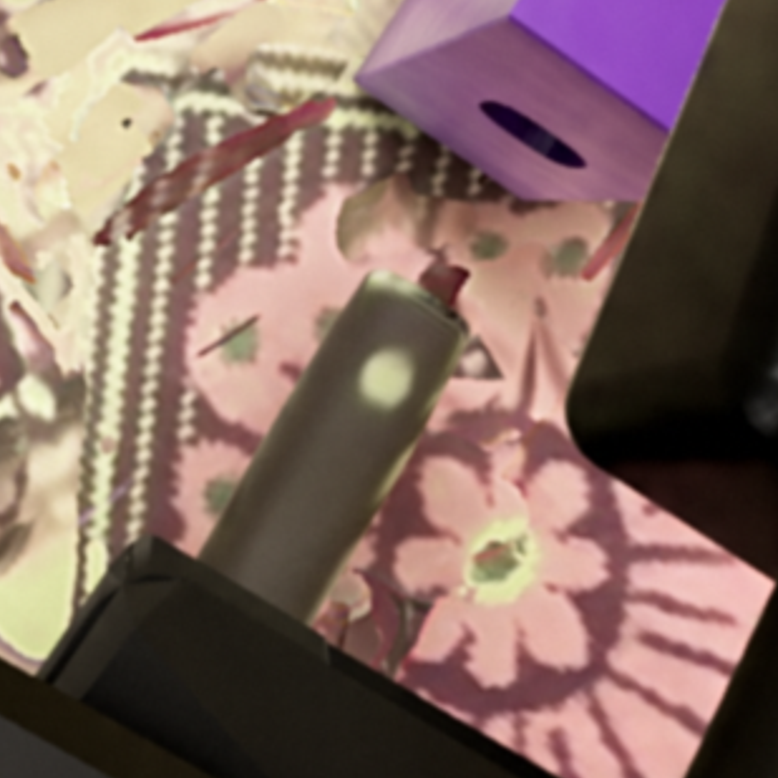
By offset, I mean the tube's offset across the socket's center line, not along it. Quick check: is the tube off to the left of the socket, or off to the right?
It's off to the left.
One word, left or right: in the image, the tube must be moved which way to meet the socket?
right
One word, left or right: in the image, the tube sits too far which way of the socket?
left
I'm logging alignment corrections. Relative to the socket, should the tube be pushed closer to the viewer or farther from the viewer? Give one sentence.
It should be pushed farther from the viewer.
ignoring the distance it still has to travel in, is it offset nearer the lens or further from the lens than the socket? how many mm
nearer the lens, 9.4 mm
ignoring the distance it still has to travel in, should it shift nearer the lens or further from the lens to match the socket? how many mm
further from the lens, 9.4 mm
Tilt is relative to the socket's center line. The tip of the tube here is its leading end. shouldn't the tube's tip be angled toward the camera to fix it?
yes
